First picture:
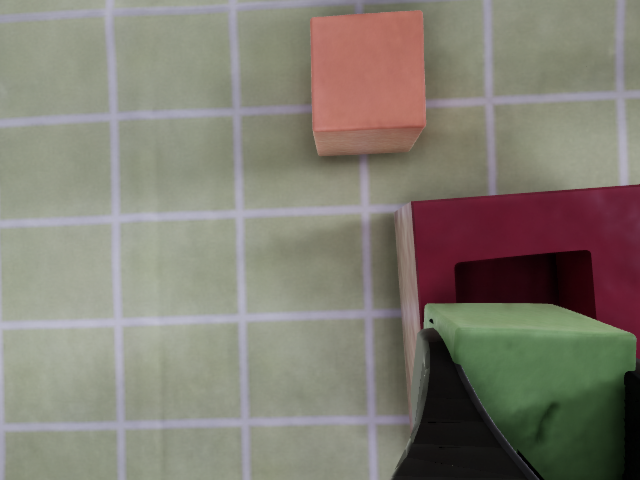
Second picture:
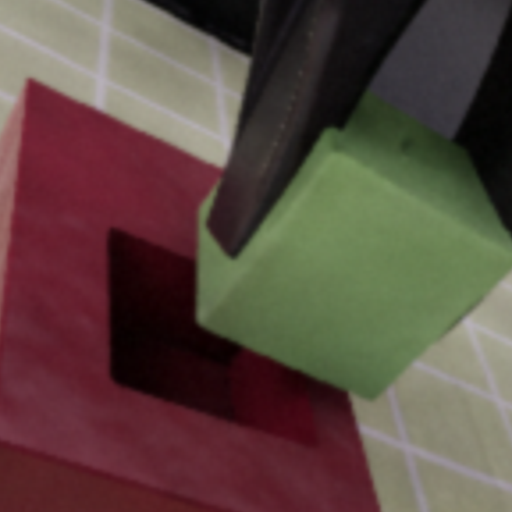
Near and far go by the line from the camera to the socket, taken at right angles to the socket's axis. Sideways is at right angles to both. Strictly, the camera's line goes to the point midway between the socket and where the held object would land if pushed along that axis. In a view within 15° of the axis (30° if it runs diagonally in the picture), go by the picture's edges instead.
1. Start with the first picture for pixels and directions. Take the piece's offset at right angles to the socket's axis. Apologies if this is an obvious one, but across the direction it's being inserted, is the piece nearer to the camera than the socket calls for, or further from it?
nearer
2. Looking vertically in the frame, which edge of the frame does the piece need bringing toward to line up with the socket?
The top edge
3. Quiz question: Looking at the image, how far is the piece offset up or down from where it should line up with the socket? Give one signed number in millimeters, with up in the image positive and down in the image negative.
-15.8 mm
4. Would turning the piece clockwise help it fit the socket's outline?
No.
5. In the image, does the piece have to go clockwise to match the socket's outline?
No.
